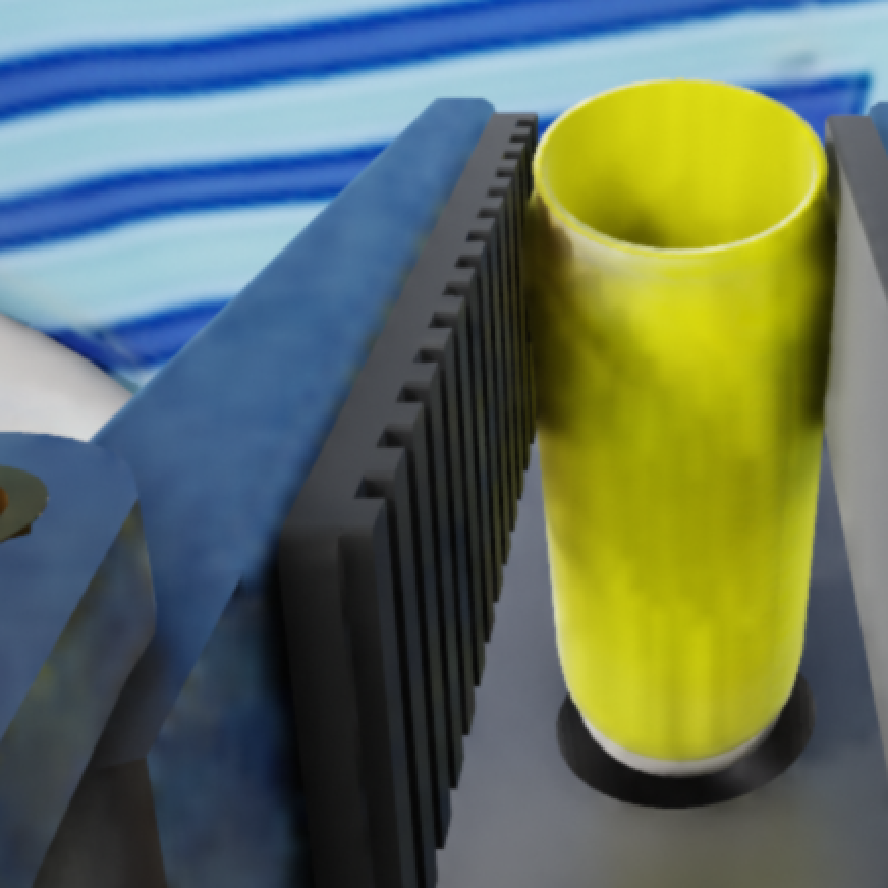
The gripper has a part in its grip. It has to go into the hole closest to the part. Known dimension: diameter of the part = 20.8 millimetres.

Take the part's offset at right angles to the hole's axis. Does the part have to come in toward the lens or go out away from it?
out
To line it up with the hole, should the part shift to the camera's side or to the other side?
the other side
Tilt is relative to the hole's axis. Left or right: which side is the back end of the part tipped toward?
Right
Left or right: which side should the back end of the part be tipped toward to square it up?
Left
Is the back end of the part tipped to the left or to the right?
right
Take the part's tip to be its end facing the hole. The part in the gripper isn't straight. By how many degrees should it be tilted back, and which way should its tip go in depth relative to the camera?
16.6°, tip toward the camera
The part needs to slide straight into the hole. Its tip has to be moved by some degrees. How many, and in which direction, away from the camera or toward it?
16.6 degrees, toward the camera.
